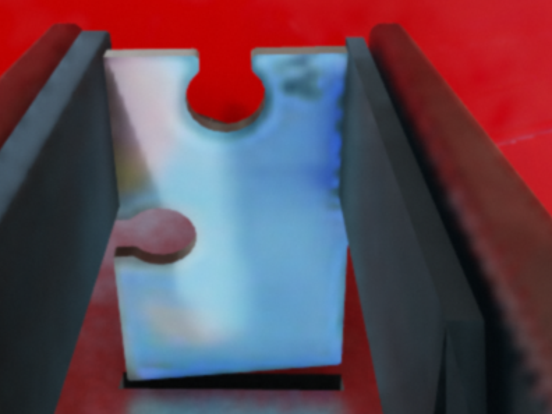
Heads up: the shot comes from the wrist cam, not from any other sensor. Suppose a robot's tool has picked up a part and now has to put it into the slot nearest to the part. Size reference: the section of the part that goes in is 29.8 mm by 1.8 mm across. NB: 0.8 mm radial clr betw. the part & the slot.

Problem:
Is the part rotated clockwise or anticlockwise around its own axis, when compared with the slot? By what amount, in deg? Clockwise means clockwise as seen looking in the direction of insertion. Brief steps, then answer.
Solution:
Across its leading end, its midline runs from [128, 375] to [335, 366]
Matched to the slot, that would run from [129, 370] to [336, 371]
So it's rolled about 3° anticlockwise
Final answer: 3 deg anticlockwise
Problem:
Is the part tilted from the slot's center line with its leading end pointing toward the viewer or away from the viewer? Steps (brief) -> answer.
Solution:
If it were straight, the part would be seen about 54° from end-on
It's seen about 38° from end-on
Its tail end leans 54 - 38 = 16° toward the viewer, so its leading end points away from the viewer
Final answer: Away
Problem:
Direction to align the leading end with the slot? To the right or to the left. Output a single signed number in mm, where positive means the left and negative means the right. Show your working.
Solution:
Leading end at [232, 370], slot at [232, 381]
Gap along the axis ≈ 2.0 mm
Pushed straight in, it lands at [232, 383]
Its miss has a component of 0.7 px to the right
Scale that way ≈ 7.07 px/mm
Offset = 0.7 / 7.07 = 0.1 mm
Final answer: 0.1
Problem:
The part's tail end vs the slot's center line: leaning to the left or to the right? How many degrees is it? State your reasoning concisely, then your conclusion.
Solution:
Leading end at [232, 370]
50 mm back along its center line: [232, 52]
If it were straight, that would be at [237, 18]
The difference has a component of 3.7 px to the left
At about 8.48 px/mm, that's 3.7 / 8.48 = 0.4 mm
Its tail end leans asin(0.4 / 50) = 0° that way
Final answer: 0 deg
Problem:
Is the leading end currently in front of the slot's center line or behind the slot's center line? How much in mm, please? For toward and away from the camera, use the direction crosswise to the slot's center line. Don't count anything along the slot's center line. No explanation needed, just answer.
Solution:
0.5 mm in front
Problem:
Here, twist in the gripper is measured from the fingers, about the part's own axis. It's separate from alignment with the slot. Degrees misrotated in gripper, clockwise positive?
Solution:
-3°
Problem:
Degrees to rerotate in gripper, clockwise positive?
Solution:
+3°
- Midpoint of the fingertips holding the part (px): [227, 114]
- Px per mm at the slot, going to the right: 7.1
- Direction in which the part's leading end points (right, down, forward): [-0.01, 0.90, 0.43]
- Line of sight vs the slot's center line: 53 deg
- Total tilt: 15 deg
